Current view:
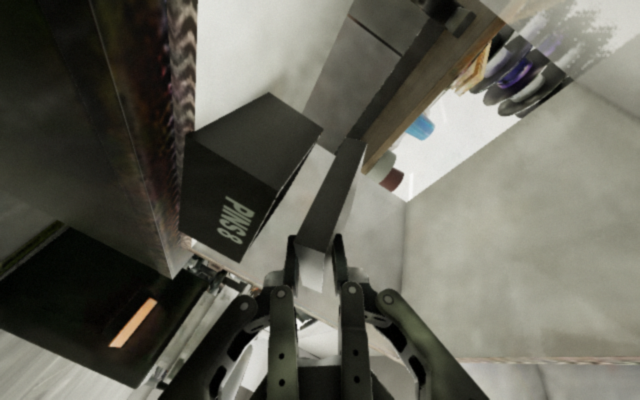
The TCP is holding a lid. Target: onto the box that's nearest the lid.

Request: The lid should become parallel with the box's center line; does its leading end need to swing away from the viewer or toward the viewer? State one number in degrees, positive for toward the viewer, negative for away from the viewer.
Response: 19.6

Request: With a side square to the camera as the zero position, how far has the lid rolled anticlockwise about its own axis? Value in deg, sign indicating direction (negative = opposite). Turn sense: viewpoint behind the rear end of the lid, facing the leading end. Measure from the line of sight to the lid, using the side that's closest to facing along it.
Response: -29.3

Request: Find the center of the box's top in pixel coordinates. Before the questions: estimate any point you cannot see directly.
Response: (282, 194)

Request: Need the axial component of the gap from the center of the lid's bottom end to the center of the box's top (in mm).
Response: 39 mm

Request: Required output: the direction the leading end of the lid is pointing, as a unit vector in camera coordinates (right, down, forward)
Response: [-0.93, -0.30, 0.20]

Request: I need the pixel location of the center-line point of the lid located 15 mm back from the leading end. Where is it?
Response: (338, 222)

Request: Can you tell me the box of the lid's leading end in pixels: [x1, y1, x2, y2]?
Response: [293, 136, 345, 285]

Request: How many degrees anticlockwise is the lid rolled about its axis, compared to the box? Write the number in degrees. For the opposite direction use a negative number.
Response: 16.4

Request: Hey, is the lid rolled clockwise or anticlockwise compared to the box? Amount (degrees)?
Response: anticlockwise, 16.4°

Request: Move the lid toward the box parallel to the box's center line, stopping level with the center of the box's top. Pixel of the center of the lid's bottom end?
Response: (283, 192)

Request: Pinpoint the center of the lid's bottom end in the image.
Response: (322, 216)

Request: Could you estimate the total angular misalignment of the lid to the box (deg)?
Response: 23.0°

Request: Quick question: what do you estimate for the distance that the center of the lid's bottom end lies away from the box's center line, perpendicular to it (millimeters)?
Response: 5 mm
